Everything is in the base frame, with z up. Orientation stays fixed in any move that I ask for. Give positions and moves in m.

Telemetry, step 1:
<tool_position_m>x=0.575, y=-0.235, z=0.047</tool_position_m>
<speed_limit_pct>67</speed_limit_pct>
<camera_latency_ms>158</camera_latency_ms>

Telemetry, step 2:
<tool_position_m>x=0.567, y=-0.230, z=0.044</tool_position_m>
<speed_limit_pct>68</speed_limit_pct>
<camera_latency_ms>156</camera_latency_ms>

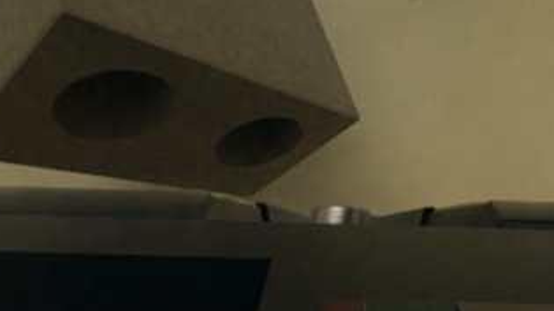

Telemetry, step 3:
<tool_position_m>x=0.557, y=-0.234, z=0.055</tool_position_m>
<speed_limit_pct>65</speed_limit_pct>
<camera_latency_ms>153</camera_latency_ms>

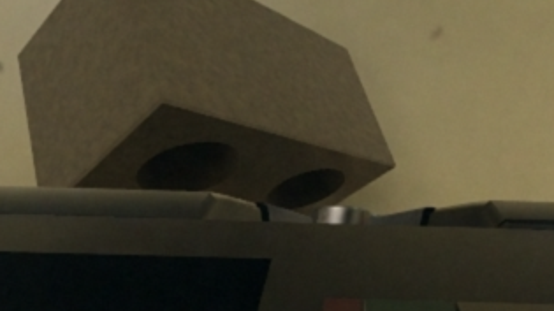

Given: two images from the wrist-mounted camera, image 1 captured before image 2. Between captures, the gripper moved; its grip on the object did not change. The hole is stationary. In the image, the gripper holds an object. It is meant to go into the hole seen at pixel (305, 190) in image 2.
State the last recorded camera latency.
153 ms

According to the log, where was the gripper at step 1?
x=0.575, y=-0.235, z=0.047
